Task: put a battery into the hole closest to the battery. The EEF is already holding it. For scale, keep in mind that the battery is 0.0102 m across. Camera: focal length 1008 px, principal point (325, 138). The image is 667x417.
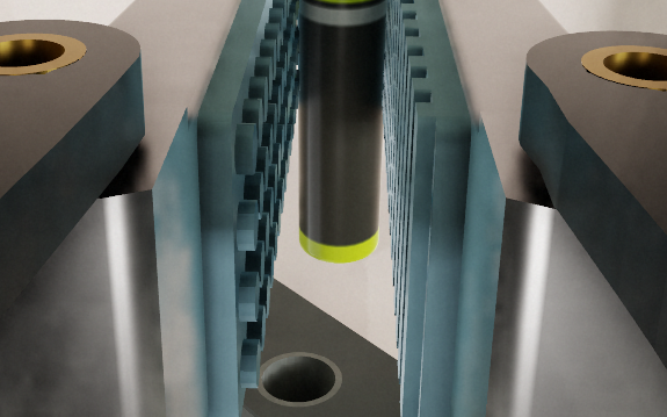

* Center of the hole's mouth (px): (298, 378)
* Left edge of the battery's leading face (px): (298, 242)
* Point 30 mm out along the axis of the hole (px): (296, 199)
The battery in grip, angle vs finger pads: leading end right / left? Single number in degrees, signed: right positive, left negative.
0
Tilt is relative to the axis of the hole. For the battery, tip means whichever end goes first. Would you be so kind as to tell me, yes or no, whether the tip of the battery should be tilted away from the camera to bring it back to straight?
No
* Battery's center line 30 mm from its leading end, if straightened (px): (340, 18)
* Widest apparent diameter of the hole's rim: 73 px
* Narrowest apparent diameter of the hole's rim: 46 px
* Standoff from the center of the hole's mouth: 28.7 mm
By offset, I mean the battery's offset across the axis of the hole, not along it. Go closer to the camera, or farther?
Farther.
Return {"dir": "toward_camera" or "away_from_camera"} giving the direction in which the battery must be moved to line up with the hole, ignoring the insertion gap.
{"dir": "away_from_camera"}
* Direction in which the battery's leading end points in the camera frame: [-0.01, 0.86, 0.51]
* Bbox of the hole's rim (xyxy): [261, 356, 335, 402]
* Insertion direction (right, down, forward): [0.00, 0.91, 0.41]
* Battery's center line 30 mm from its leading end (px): (342, 29)
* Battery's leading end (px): (338, 242)
